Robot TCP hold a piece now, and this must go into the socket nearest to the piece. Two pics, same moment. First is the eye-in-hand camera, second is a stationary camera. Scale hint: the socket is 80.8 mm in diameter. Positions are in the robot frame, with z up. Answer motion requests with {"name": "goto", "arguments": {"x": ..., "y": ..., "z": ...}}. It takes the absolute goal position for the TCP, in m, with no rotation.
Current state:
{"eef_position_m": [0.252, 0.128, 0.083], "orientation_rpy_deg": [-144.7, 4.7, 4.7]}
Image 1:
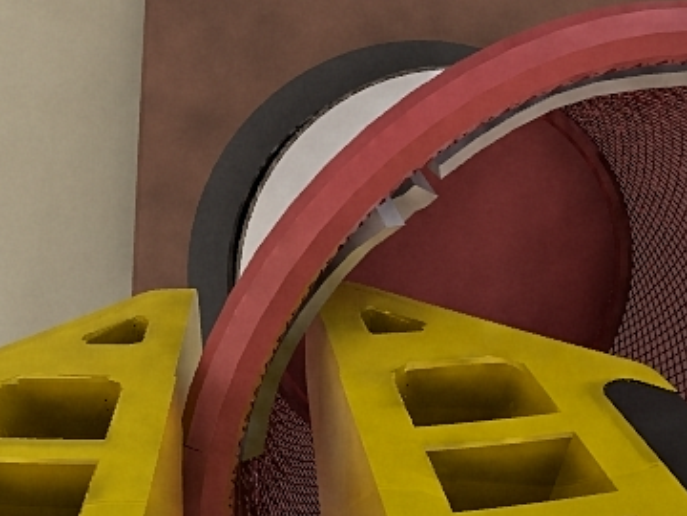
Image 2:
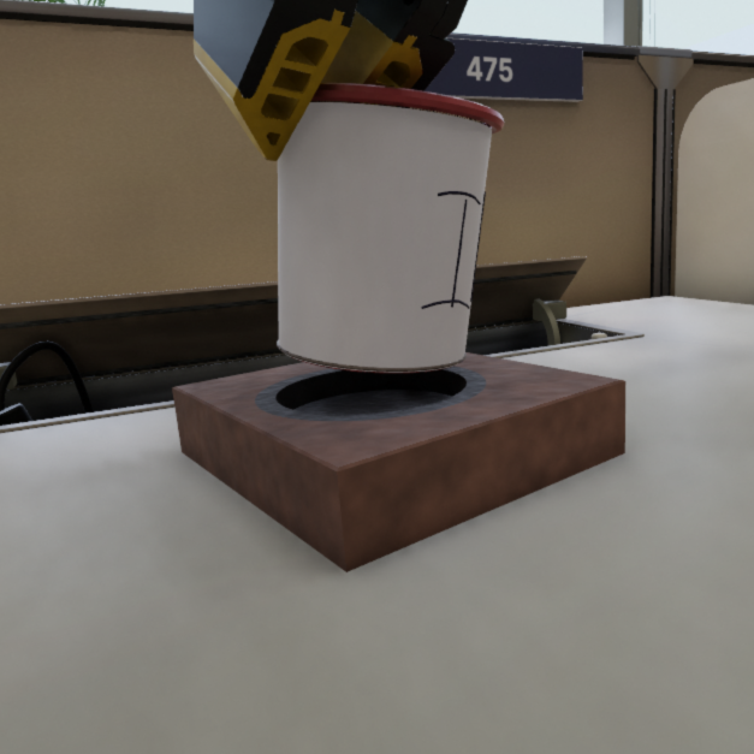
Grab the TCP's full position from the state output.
[0.252, 0.128, 0.083]
